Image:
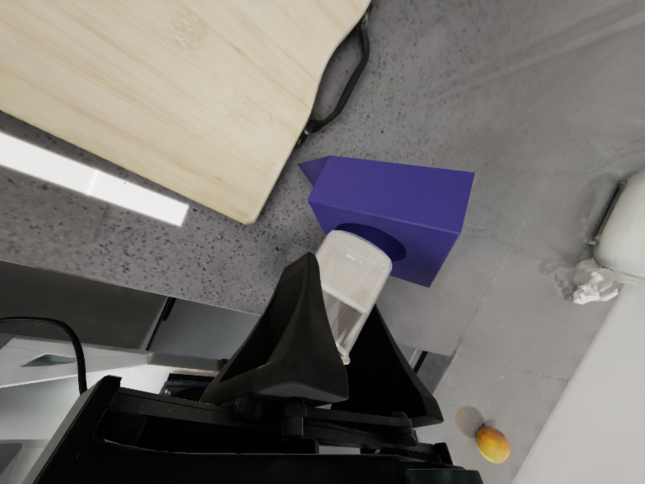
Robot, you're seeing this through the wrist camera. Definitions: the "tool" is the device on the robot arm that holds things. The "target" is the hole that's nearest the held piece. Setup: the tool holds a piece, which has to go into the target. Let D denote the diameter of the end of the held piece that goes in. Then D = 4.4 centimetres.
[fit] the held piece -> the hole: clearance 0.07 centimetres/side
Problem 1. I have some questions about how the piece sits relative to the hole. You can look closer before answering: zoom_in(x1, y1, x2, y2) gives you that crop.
zoom_in(270, 170, 430, 330)
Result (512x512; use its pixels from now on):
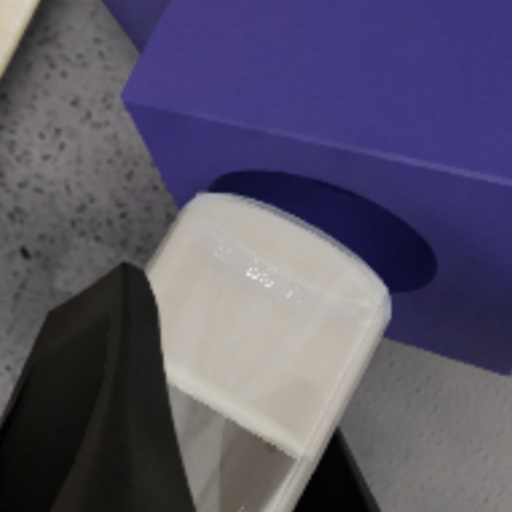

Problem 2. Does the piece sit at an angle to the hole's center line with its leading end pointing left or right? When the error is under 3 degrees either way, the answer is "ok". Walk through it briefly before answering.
Leading end at (293, 244)
30 mm back along its center line: (216, 383)
If it were straight, that would be at (235, 390)
The difference has a component of 20.9 px left
At about 5.6 px/mm, that's 20.9 / 5.6 = 3.7 mm
Its tail end leans asin(3.7 / 30) = 7° that way, so its leading end points right
Final answer: Right

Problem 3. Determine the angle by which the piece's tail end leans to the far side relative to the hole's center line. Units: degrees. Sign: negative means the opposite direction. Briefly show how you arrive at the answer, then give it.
If it were straight, the piece would be seen about 68° from end-on
It's seen about 75° from end-on
Its tail end leans 75 - 68 = 7° to the far side, so its leading end points to the near side
Final answer: 7

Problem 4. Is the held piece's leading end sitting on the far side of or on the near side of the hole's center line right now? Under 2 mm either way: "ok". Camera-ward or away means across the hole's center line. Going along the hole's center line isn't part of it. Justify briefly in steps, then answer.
Leading end at (293, 244), hole at (315, 237)
Gap along the axis ≈ 2.8 mm
Pushed straight in, it lands at (298, 232)
Its miss has a component of 1.5 px to the far side
Scale that way ≈ 2.05 px/mm
Offset = 1.5 / 2.05 = 0.7 mm
Final answer: ok

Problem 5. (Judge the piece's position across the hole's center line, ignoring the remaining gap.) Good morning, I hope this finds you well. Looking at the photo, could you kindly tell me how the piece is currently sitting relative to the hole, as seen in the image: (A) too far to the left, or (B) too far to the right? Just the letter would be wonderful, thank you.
A

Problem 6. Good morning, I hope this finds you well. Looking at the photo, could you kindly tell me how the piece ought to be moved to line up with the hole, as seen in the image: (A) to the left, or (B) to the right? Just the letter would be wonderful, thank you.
B
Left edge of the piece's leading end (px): (202, 196)
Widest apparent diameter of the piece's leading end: 214 px
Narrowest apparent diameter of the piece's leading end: 55 px
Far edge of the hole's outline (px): (299, 274)
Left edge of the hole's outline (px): (205, 195)
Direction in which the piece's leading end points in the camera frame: [0.50, -0.84, 0.19]
